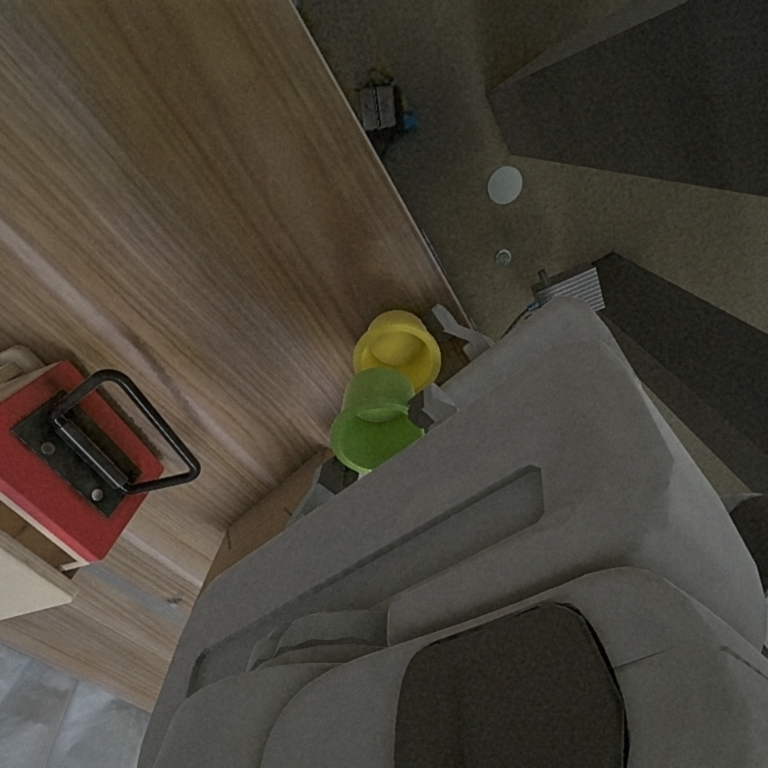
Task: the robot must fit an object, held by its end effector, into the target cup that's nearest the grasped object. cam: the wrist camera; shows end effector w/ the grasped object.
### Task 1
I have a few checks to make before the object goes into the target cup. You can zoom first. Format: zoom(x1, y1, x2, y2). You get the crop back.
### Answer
zoom(290, 280, 500, 490)
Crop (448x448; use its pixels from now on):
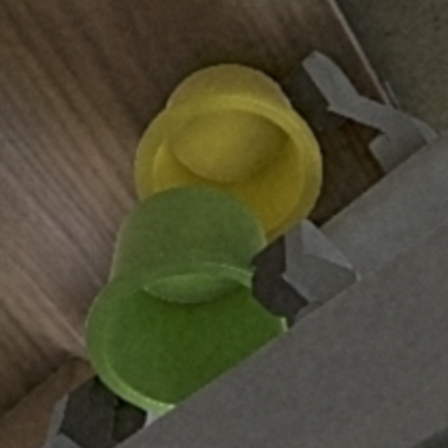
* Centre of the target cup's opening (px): [228, 178]
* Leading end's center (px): [190, 246]

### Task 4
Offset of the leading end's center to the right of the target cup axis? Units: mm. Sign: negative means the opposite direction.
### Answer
-9.8
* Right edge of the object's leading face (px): [265, 246]
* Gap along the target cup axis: 29.1 mm
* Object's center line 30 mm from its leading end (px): [193, 323]

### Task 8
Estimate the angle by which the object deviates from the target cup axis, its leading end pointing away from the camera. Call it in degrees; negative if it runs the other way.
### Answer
-3.5
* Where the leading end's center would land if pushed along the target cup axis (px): [194, 192]
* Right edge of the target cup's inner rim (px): [304, 181]

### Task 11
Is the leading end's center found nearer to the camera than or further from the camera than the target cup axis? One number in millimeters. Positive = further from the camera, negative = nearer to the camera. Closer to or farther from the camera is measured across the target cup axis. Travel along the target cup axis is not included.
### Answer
+4.9

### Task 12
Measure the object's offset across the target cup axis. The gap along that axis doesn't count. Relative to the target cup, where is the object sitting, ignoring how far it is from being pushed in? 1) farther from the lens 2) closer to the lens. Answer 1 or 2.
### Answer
1

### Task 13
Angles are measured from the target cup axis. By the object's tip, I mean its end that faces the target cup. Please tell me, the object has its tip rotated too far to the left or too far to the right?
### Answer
Too far to the left.

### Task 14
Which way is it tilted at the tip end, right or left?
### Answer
left
